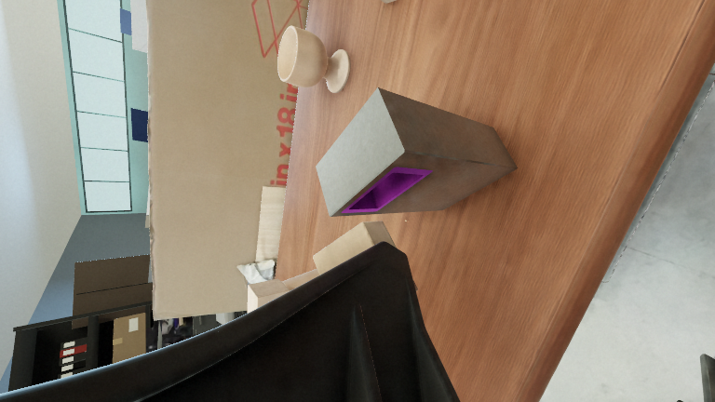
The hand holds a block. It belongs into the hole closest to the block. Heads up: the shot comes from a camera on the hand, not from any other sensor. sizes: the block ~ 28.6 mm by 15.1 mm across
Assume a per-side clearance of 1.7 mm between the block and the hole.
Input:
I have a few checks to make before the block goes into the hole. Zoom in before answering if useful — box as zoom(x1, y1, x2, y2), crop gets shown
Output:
zoom(220, 80, 520, 380)
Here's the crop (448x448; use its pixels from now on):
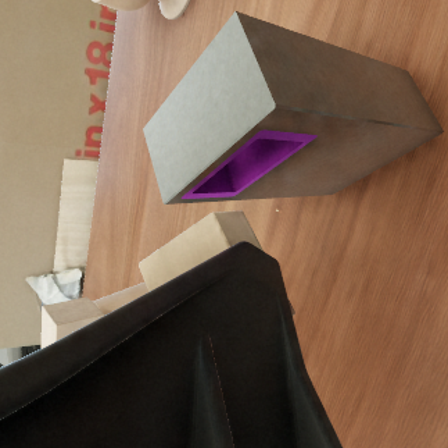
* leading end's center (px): [189, 236]
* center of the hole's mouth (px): [245, 169]
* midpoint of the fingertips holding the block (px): [214, 277]
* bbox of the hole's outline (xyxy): [191, 138, 304, 193]
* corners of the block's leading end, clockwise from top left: [136, 263], [211, 211], [243, 209], [172, 256]
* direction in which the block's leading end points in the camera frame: [-0.42, -0.85, 0.32]
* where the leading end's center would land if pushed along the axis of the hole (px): [175, 186]
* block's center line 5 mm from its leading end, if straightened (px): [194, 254]
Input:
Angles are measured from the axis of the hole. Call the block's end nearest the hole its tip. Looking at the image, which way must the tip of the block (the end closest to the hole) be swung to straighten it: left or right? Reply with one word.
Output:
right
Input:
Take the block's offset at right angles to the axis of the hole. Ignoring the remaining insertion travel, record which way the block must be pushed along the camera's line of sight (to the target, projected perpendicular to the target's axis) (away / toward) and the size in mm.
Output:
Away, 5 mm
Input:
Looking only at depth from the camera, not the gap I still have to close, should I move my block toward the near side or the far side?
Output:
Toward the far side.
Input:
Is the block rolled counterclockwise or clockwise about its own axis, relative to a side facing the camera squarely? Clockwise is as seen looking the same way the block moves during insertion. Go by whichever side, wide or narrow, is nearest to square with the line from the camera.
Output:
counterclockwise
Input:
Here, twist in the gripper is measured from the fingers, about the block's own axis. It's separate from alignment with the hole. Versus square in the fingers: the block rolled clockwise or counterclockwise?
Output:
clockwise
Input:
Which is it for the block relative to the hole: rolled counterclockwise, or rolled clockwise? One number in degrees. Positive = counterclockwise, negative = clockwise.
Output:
-16
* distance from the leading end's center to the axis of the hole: 21 mm
